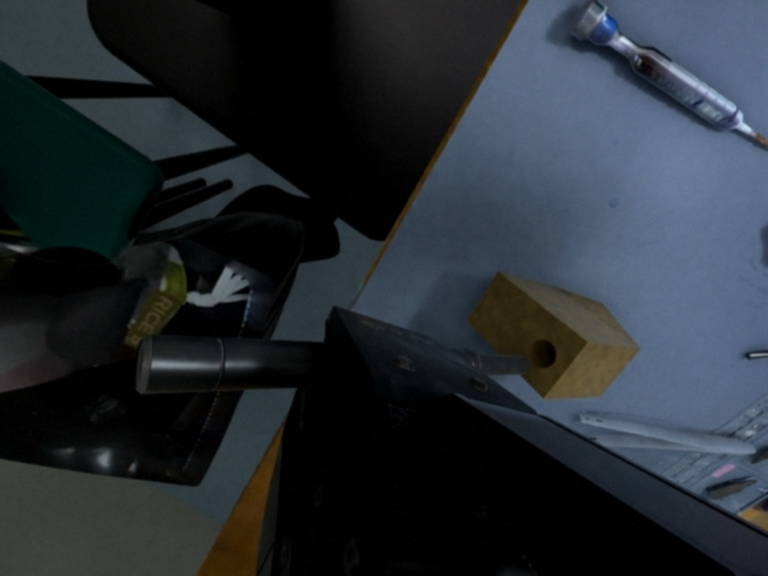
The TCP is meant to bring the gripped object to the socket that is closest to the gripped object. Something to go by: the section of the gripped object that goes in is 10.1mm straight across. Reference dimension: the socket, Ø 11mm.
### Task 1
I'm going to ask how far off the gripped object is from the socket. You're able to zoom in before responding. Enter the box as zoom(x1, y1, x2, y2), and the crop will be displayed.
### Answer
zoom(460, 300, 580, 420)
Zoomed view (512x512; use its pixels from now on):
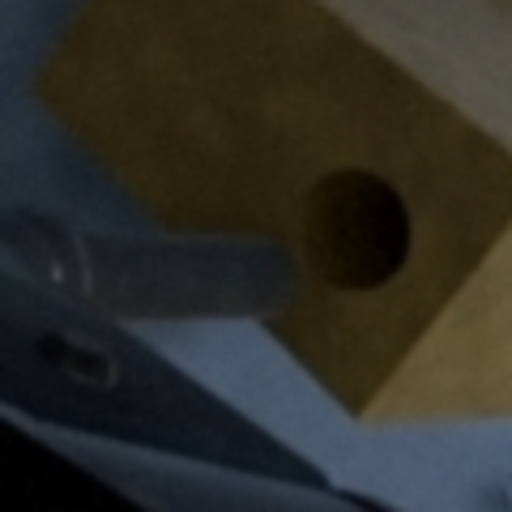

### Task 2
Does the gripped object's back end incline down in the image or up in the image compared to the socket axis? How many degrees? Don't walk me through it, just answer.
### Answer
Down, 1.3°

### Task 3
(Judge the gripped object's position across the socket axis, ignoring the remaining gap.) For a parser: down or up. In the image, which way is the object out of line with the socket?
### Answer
down

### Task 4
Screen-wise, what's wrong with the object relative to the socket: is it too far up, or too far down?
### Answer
It's too far down on the screen.

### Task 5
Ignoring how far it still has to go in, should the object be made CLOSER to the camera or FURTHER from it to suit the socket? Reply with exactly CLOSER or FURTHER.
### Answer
FURTHER

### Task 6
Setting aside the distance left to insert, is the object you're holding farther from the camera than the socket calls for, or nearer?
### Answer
Nearer

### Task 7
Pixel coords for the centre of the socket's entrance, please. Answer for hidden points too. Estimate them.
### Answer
(352, 229)

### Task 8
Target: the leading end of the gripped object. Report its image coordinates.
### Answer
(270, 278)

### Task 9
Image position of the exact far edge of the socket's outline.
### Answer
(297, 227)

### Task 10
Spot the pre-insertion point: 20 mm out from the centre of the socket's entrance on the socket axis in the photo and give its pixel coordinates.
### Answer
(220, 219)

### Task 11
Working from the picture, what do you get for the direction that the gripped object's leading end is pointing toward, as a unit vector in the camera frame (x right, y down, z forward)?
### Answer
[0.78, 0.12, 0.62]

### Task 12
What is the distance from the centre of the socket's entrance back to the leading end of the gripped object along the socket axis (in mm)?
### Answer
14 mm

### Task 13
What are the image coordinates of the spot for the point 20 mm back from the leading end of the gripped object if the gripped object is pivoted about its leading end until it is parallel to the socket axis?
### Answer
(121, 271)

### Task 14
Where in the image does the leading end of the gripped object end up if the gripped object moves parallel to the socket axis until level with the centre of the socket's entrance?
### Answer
(359, 282)
